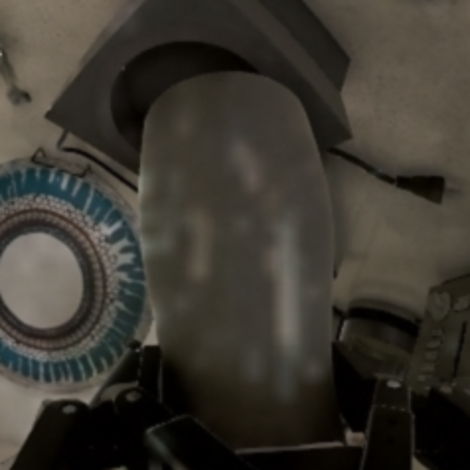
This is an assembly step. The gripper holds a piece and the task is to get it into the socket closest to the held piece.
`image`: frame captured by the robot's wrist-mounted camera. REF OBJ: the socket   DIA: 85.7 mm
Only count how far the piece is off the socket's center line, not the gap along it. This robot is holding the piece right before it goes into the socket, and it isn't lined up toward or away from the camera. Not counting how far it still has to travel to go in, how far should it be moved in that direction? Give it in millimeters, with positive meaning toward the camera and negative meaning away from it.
-2.9 mm

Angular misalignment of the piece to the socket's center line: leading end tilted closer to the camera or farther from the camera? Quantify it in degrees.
Closer, 14 degrees

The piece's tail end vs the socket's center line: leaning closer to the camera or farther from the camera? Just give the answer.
Farther

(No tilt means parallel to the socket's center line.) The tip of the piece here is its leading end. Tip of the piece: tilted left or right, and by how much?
Left by 9°

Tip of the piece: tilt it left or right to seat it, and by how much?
Right by 9°

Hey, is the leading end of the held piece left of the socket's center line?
No

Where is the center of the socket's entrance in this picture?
[191, 112]

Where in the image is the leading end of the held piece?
[225, 124]

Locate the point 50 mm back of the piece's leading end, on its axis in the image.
[234, 209]

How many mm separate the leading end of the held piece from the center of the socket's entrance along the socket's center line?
10.8 mm

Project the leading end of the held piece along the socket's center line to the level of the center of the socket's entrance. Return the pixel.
[226, 113]
